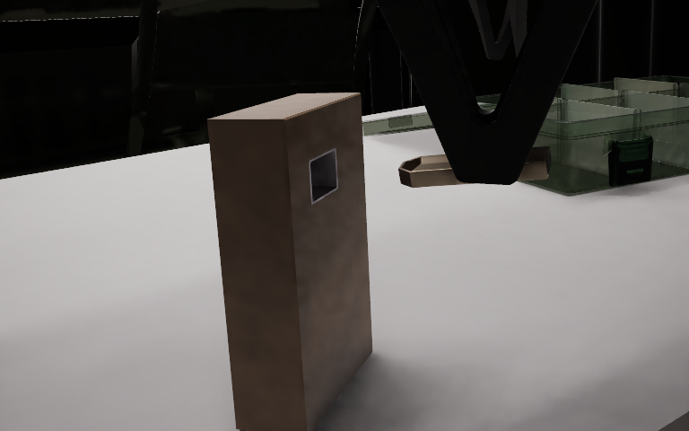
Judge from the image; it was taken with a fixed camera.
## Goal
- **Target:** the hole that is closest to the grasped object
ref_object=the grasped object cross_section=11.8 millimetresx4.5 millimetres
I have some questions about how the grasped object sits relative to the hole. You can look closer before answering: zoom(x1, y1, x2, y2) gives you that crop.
zoom(250, 10, 590, 350)
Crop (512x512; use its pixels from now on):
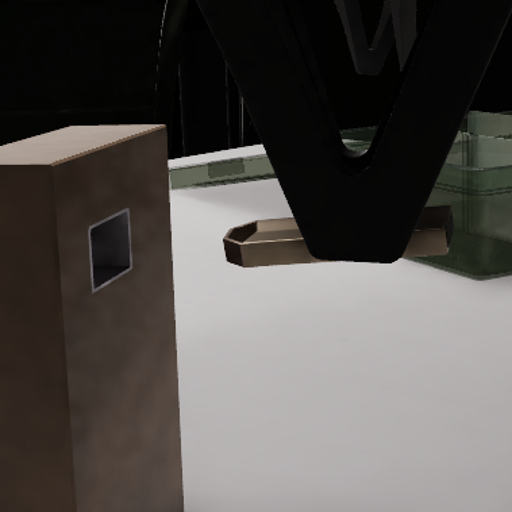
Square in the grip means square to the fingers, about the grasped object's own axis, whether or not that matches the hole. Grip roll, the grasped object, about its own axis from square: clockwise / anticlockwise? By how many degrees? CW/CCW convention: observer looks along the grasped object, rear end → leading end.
8° anticlockwise
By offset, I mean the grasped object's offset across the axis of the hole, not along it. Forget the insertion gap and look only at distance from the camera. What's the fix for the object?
Move it toward the camera.
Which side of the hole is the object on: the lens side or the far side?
the far side
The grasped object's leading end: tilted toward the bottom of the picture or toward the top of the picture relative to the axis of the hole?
Down
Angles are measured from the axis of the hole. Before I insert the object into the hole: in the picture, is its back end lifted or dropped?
Lifted
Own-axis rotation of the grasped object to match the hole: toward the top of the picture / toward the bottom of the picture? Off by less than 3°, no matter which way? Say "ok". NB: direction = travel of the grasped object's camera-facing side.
Up
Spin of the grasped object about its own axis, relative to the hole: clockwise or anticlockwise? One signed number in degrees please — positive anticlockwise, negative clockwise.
+9
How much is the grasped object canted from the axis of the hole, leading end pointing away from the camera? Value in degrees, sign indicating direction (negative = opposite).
0
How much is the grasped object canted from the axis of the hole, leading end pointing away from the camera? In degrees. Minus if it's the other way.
0
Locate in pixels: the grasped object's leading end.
[227, 245]
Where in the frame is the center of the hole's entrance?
[111, 249]
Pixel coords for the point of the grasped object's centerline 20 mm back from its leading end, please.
[342, 237]
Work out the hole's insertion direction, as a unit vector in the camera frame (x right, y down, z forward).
[-0.94, -0.04, 0.34]
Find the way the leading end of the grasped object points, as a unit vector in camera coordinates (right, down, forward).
[-0.93, 0.05, 0.35]
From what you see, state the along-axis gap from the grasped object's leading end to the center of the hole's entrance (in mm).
19.6
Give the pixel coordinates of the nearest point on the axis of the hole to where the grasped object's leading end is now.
[219, 251]
